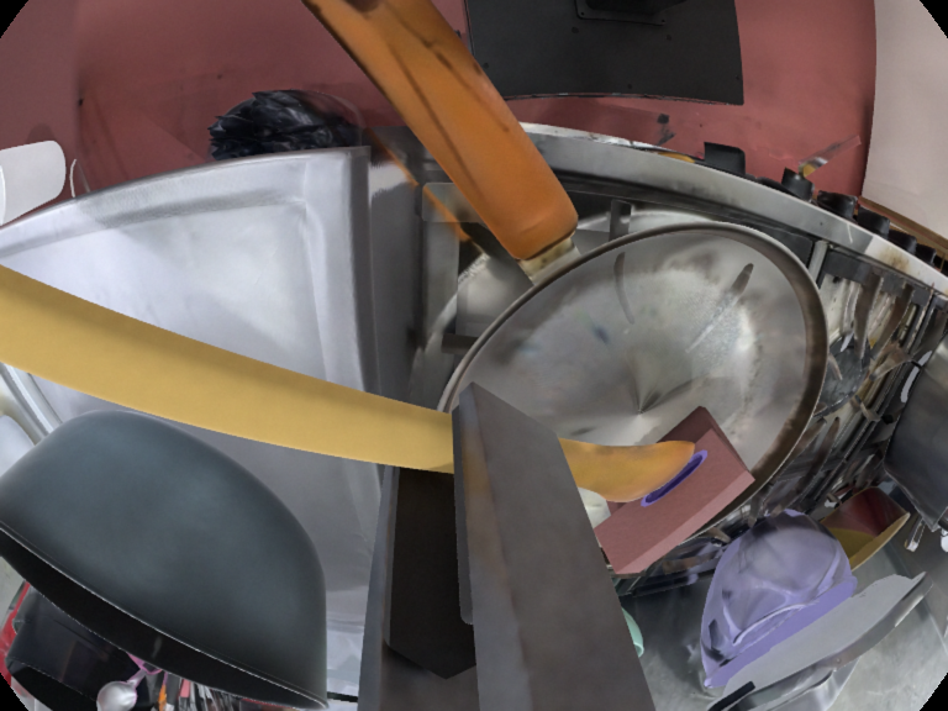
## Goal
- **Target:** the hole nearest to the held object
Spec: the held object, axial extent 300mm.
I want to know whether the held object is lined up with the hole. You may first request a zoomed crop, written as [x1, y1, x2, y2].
[510, 310, 750, 550]
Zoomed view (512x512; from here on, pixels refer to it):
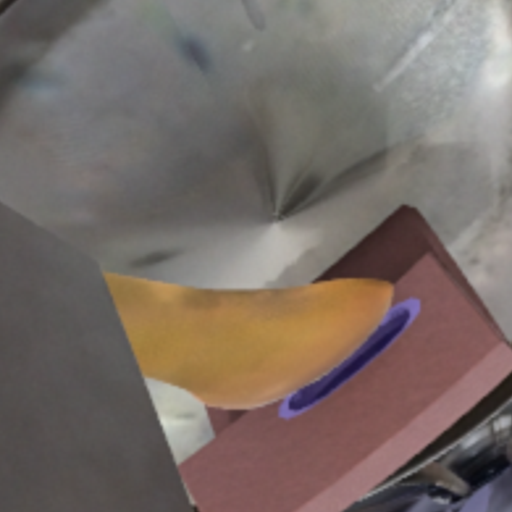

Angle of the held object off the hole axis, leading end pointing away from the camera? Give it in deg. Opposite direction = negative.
+8.1

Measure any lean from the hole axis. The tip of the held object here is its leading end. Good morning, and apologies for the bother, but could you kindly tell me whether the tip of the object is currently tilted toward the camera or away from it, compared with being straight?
Away

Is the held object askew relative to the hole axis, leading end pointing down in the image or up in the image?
Up

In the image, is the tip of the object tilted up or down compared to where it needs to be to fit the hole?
up

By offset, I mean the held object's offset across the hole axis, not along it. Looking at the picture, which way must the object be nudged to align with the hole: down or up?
Down

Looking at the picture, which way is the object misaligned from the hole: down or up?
Up

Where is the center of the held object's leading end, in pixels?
(347, 351)

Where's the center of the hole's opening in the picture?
(349, 359)

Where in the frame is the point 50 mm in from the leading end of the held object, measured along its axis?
(286, 345)

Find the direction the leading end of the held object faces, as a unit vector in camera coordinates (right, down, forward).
[0.69, 0.29, 0.67]

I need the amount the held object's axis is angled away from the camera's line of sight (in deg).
15.4°

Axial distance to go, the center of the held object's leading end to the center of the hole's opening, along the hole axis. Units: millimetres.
3.2 mm

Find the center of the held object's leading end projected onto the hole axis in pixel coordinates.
(345, 357)

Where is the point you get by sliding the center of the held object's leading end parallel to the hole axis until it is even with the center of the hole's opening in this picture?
(351, 353)

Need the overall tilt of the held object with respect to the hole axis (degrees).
9.9°
